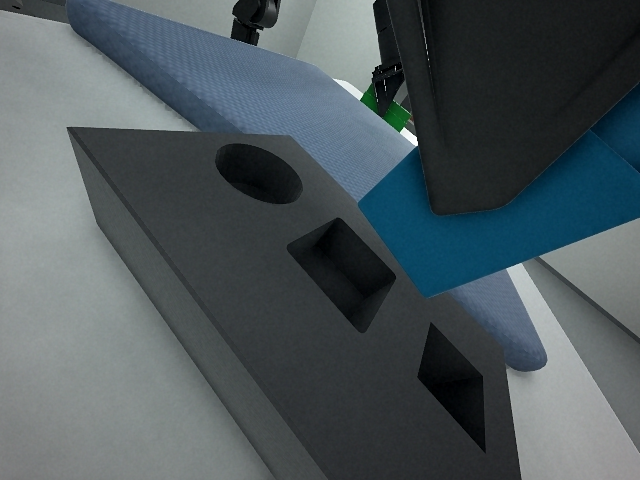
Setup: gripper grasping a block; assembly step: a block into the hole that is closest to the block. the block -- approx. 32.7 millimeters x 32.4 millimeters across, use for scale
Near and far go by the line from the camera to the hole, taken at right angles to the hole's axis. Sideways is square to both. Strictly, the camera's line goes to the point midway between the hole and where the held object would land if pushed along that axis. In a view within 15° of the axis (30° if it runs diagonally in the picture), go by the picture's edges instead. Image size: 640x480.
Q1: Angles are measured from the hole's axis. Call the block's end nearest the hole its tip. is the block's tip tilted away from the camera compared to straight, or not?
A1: yes
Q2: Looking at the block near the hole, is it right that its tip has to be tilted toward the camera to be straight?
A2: Yes
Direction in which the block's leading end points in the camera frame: [-0.52, 0.51, 0.69]
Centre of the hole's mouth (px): (348, 263)
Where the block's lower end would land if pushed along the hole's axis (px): (364, 270)
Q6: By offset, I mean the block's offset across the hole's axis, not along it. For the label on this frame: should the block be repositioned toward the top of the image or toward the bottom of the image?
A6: Top
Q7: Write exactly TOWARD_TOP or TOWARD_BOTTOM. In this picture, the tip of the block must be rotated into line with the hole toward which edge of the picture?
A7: TOWARD_BOTTOM
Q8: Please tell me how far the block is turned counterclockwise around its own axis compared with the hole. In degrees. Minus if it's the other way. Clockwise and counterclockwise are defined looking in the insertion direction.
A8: -9
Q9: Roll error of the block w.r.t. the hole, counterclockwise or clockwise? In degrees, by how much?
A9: 9° clockwise
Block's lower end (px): (409, 235)
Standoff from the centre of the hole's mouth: 23.6 mm
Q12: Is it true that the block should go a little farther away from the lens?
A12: No
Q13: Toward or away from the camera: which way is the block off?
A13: Away from the camera
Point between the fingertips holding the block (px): (474, 194)
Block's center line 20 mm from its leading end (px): (472, 194)
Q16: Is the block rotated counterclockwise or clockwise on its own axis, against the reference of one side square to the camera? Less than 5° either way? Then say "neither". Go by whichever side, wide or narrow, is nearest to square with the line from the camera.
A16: neither
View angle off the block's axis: 66°
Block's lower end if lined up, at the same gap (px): (391, 225)
